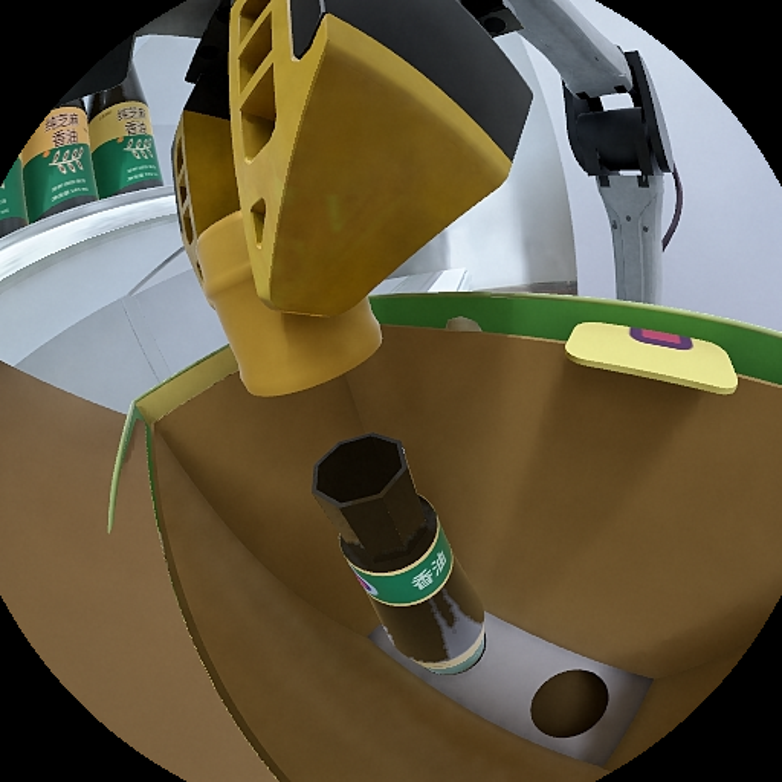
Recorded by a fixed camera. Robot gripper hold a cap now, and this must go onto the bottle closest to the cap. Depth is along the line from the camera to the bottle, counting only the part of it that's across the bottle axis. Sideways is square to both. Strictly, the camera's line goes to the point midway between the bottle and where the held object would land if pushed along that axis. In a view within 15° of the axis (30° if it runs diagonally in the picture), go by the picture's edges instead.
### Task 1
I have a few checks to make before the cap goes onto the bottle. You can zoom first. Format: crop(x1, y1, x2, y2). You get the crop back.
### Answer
crop(210, 270, 480, 540)
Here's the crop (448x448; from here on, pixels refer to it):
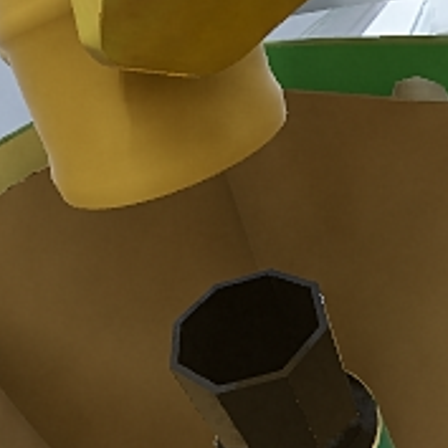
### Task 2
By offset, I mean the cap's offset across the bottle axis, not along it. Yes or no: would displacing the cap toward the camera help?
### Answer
Yes
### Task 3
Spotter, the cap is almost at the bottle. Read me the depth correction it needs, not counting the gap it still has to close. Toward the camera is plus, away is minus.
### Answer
+4.6 mm
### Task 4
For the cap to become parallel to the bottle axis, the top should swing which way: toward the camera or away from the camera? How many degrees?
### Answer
1 deg toward
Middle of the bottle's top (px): (245, 325)
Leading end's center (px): (170, 143)
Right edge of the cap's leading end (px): (280, 102)
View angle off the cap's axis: 72 deg
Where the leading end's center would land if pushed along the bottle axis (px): (240, 308)
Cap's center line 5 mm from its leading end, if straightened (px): (158, 111)
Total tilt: 1 deg
